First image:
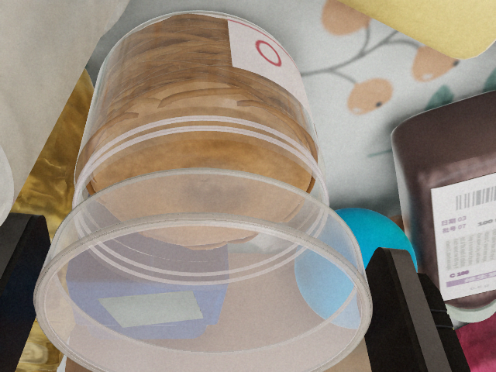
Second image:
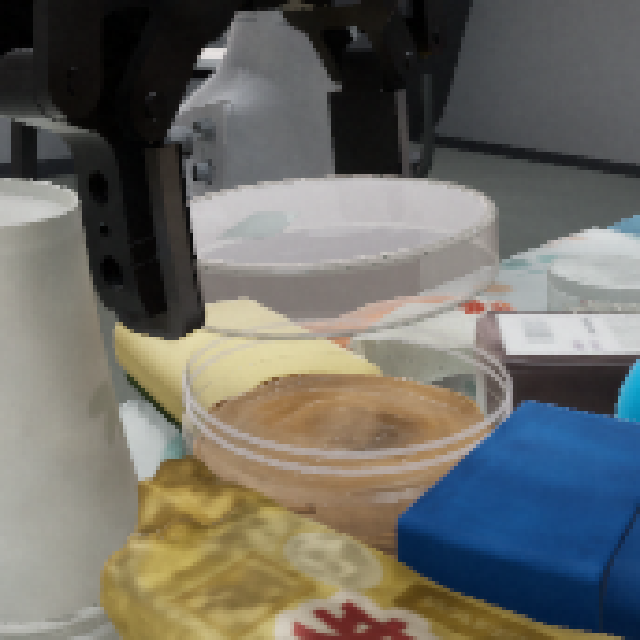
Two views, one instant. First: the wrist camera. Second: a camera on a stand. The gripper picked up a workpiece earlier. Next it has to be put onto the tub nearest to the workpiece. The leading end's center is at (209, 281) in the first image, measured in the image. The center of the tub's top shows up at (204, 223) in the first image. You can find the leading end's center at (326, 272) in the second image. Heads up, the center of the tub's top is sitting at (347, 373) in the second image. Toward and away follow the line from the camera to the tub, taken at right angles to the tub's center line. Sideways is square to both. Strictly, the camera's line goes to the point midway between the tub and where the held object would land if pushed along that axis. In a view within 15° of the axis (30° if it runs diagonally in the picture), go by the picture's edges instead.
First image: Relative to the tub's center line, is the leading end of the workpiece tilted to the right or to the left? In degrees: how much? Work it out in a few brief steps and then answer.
Leading end at (209, 281)
10 mm back along its center line: (207, 313)
If it were straight, that would be at (210, 315)
The difference has a component of 2.9 px to the left
At about 3.86 px/mm, that's 2.9 / 3.86 = 0.8 mm
Its rear end leans asin(0.8 / 10) = 5° that way, so its leading end points to the right
Final answer: Right, 5°
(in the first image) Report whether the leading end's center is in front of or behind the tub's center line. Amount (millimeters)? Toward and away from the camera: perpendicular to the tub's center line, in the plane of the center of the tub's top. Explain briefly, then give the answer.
The first image: leading end at (209, 281), tub at (204, 223)
The second image: leading end at (326, 272), tub at (347, 373)
Let g be the gap along the axis, d the offset away from the first image's camera, and s the offset to the right in the first image
s ≈ 0.8 mm
In the first image it looks 16.0 mm out along the axis: 0.8 g + 0.6 d = 16.0
In the second image it looks -4.7 mm across the axis (right is positive): 0.89 d + 0.46 s = -4.7
Solving: g = 24.3 mm, d = -5.7 mm
Final answer: In front, 5.7 mm
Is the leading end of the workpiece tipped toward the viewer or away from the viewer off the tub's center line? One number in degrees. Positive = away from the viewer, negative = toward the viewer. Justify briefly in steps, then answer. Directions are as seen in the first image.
If it were straight, the workpiece would be seen about 60° from end-on
It's seen about 55° from end-on
Its rear end leans 60 - 55 = 5° toward the viewer, so its leading end points away from the viewer
Final answer: 5
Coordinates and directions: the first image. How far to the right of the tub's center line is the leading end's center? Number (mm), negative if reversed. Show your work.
Leading end at (209, 281), tub at (204, 223)
Gap along the axis ≈ 24.2 mm
Pushed straight on, it lands at (206, 212)
Its miss has a component of 2.4 px to the right
Scale that way ≈ 3.18 px/mm
Offset = 2.4 / 3.18 = 0.8 mm
Final answer: 0.8
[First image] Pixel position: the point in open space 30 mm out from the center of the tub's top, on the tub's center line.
(207, 310)
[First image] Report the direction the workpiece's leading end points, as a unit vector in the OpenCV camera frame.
[-0.01, -0.69, 0.73]
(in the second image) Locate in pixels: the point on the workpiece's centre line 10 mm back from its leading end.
(322, 231)
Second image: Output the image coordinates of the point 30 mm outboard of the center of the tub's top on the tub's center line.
(346, 253)
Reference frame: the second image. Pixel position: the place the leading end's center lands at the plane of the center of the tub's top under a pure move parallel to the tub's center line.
(328, 368)
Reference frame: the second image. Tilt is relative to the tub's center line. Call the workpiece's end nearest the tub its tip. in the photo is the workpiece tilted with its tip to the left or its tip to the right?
right
